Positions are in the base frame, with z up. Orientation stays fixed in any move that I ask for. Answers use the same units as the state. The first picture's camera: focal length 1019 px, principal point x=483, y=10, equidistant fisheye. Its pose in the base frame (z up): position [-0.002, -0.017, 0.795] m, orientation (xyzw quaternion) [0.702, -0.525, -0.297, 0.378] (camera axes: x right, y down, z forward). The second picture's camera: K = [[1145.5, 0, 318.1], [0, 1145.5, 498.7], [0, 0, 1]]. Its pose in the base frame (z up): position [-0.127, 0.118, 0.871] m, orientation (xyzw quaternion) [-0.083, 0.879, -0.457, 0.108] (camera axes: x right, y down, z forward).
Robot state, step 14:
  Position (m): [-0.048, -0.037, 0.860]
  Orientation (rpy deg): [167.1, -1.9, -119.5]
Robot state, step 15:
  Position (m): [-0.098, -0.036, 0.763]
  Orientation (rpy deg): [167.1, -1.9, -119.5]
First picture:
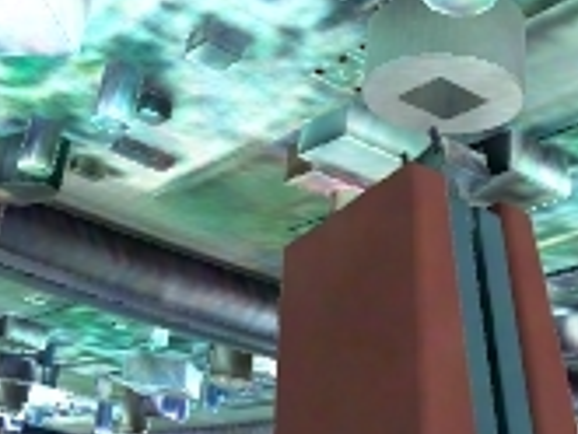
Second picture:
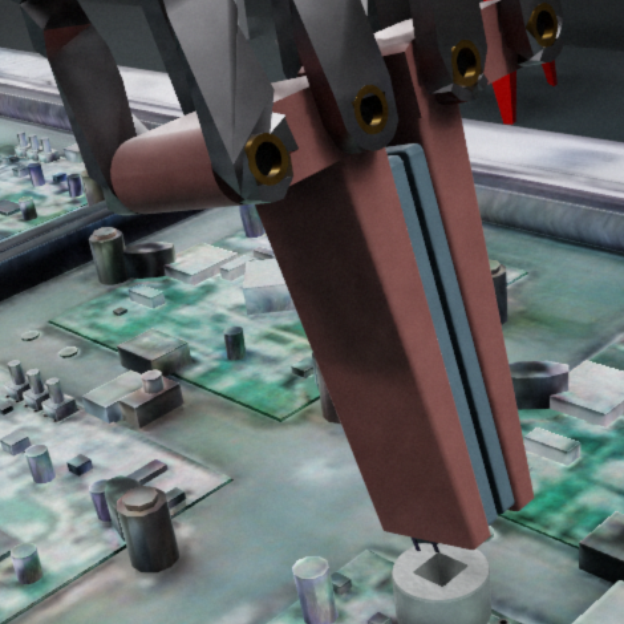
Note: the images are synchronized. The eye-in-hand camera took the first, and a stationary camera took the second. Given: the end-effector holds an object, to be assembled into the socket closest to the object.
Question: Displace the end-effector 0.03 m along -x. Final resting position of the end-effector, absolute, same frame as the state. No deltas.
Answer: [-0.128, -0.036, 0.763]

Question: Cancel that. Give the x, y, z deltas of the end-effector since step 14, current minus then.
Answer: [-0.050, 0.001, -0.097]

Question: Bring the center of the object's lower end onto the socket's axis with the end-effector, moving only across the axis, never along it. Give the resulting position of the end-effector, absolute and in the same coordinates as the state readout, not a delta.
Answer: [-0.098, -0.036, 0.763]
